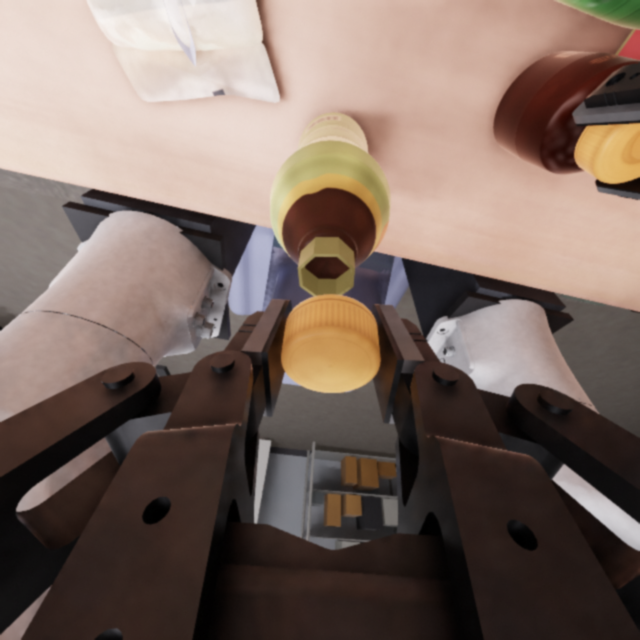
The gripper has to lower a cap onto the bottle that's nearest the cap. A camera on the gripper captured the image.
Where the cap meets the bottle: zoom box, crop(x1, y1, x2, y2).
crop(230, 200, 440, 410)
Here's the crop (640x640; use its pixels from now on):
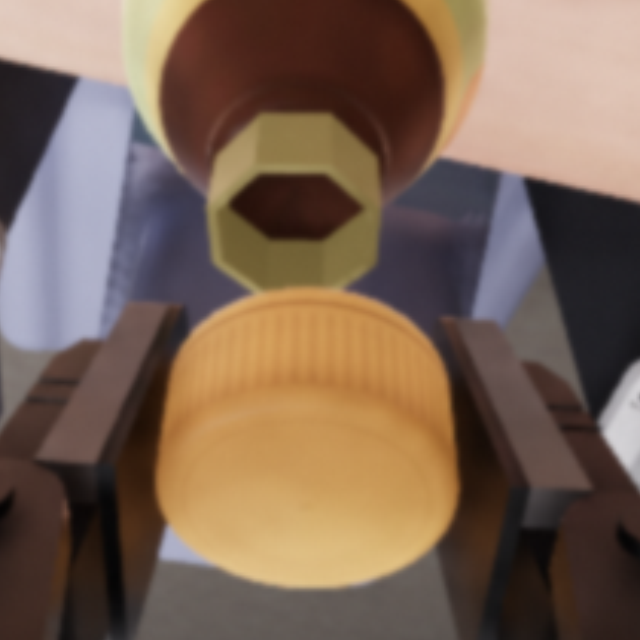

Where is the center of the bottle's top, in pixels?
[293, 237]

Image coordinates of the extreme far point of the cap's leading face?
[302, 485]

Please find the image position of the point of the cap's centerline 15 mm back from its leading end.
[304, 497]

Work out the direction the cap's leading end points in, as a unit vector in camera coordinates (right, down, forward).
[0.05, -0.65, 0.76]

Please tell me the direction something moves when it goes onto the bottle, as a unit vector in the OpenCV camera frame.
[0.05, -0.75, 0.66]

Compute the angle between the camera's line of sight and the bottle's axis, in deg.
39°

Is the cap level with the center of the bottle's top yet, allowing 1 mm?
No

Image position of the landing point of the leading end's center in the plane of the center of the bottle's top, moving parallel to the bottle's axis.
[313, 227]

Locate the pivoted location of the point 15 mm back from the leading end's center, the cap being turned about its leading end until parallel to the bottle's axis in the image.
[303, 508]

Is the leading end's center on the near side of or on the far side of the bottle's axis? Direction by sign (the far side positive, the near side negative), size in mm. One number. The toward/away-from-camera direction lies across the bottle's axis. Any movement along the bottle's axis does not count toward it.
-2.0

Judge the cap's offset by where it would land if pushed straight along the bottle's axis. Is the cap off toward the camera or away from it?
toward

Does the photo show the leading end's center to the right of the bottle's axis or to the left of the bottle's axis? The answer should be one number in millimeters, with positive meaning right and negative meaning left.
2.8

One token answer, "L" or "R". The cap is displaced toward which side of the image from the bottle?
R

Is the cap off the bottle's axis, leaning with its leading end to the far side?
Yes

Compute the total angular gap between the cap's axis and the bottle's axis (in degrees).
8°
